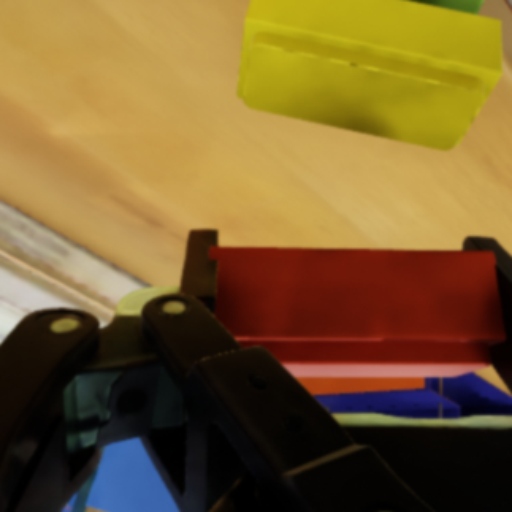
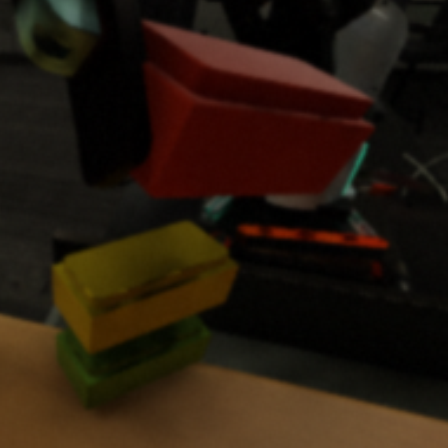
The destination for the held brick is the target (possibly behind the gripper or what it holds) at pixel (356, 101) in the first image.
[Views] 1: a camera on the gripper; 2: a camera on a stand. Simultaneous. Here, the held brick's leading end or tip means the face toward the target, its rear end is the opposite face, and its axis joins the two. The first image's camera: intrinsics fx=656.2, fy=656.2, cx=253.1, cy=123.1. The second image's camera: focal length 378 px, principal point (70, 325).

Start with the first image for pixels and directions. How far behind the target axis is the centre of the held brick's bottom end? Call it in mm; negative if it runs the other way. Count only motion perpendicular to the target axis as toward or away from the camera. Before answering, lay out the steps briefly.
The first image: leading end at (340, 266), target at (356, 101)
The second image: leading end at (210, 162), target at (147, 254)
Let g be the gap along the axis, d the offset away from the first image's camera, and s the offset to the right in the first image
s ≈ 1.8 mm
In the first image it looks 40.0 mm out along the axis: 0.77 g + 0.63 d = 40.0
In the second image it looks 26.5 mm out along the axis: 0.82 g - 0.39 d + 0.42 s = 26.5
Solving: g = 39.0 mm, d = 15.9 mm
Final answer: +15.9
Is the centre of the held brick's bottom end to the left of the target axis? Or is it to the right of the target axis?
right
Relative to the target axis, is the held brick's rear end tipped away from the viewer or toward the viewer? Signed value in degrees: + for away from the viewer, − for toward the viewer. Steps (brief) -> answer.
If it were straight, the held brick would be seen about 65° from end-on
It's seen about 76° from end-on
Its rear end leans 76 - 65 = 11° away from the viewer, so its leading end points toward the viewer
Final answer: +11
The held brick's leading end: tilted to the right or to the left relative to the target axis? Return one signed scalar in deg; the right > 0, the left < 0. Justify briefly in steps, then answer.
Leading end at (340, 266)
20 mm back along its center line: (345, 353)
If it were straight, that would be at (329, 347)
The difference has a component of 17.6 px to the right
At about 4.49 px/mm, that's 17.6 / 4.49 = 3.9 mm
Its rear end leans asin(3.9 / 20) = 11° that way, so its leading end points to the left
Final answer: -11
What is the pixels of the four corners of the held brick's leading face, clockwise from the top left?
(209, 245), (495, 250), (447, 283), (207, 279)
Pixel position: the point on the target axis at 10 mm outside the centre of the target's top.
(351, 132)
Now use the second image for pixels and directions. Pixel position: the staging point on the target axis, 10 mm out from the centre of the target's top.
(151, 231)
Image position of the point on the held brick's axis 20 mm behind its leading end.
(255, 81)
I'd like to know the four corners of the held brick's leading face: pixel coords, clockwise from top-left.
(85, 126), (249, 139), (321, 195), (150, 199)
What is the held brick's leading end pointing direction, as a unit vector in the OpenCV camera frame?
[-0.26, 0.64, 0.73]
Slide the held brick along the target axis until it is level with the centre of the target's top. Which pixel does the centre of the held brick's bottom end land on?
(181, 275)
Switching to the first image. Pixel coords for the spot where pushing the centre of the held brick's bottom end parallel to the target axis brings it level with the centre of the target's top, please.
(358, 137)
